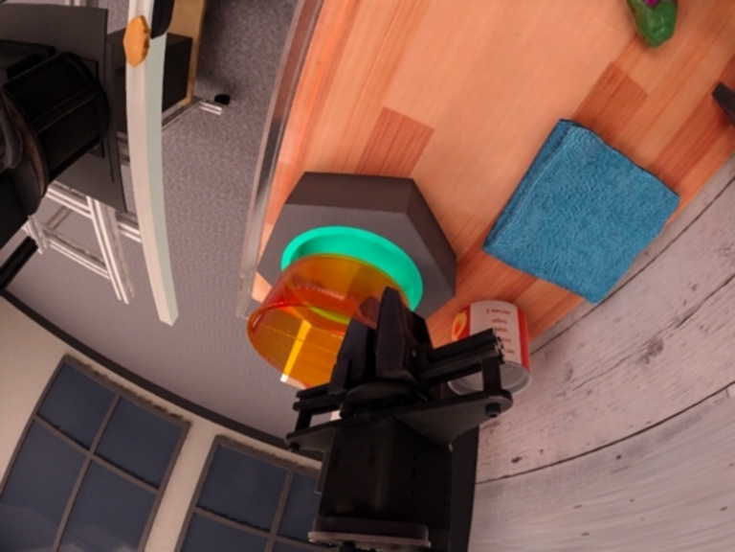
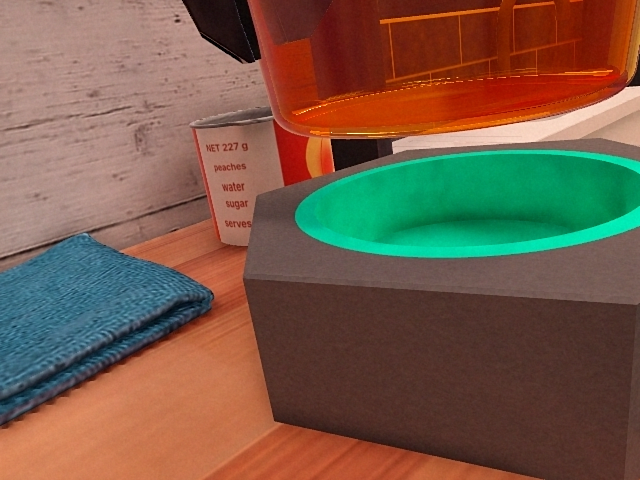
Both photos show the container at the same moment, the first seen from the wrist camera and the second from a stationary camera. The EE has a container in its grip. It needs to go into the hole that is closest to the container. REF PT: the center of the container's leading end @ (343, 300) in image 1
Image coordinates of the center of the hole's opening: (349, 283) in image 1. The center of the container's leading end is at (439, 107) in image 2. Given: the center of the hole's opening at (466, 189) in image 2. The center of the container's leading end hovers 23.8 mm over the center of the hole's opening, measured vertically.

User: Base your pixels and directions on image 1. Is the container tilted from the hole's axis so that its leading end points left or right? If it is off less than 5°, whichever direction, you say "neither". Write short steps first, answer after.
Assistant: Leading end at (343, 300)
30 mm back along its center line: (329, 343)
If it were straight, that would be at (330, 343)
The difference has a component of 0.8 px left
At about 1.9 px/mm, that's 0.8 / 1.9 = 0.4 mm
Its tail end leans asin(0.4 / 30) = 1° that way, so its leading end points right
Answer: neither

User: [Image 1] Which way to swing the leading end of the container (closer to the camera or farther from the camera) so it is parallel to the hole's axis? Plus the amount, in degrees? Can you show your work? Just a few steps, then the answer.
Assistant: Leading end at (343, 300)
30 mm back along its center line: (329, 343)
If it were straight, that would be at (330, 343)
The difference has a component of 0.2 px closer to the camera
At about 0.94 px/mm, that's 0.2 / 0.94 = 0.2 mm
Its tail end leans asin(0.2 / 30) = 0° that way
Answer: 0°

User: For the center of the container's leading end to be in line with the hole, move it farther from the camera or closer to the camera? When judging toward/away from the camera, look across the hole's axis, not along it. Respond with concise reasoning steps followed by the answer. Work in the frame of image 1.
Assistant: Image 1: leading end at (343, 300), hole at (349, 283)
Image 2: leading end at (439, 107), hole at (466, 189)
Let g be the gap along the axis, d the offset away from image 1's camera, and s the offset to the right in image 1
s ≈ -0.3 mm
In image 1 it looks 10.3 mm out along the axis: 0.76 g + 0.64 d = 10.3
In image 2 it looks 19.9 mm out along the axis: 0.96 g + 0.24 d + 0.12 s = 19.9
Solving: g = 23.8 mm, d = -12.2 mm
Answer: farther

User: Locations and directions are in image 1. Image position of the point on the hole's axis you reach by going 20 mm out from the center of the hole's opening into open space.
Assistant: (342, 307)

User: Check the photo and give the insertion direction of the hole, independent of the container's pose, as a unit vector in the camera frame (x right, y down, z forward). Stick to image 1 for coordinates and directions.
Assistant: [0.20, -0.72, 0.67]

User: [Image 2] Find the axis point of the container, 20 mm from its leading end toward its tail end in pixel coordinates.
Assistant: (434, 16)

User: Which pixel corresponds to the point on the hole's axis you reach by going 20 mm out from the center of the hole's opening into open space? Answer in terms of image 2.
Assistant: (463, 114)

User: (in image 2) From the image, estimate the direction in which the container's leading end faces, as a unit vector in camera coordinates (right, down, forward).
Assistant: [0.14, 0.93, 0.35]

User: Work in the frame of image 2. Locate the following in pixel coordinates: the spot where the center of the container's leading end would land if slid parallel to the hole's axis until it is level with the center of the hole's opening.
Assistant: (446, 202)

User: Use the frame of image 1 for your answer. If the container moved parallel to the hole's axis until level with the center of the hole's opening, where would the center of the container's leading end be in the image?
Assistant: (353, 271)

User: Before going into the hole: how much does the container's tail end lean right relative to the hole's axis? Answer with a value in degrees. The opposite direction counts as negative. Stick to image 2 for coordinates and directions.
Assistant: 1

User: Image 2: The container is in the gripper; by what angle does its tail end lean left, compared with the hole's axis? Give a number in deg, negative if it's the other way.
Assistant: -1
